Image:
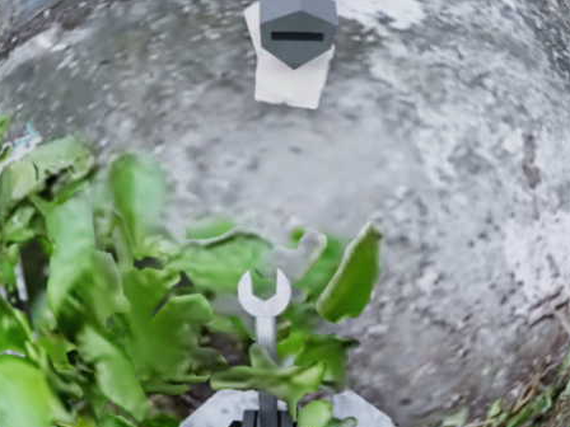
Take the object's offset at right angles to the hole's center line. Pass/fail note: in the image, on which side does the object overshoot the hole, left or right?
Left
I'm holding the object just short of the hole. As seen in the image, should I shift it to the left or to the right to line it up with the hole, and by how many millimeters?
To the right, 17 mm
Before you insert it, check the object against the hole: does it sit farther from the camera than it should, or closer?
Closer
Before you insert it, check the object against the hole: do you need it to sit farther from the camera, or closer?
Farther
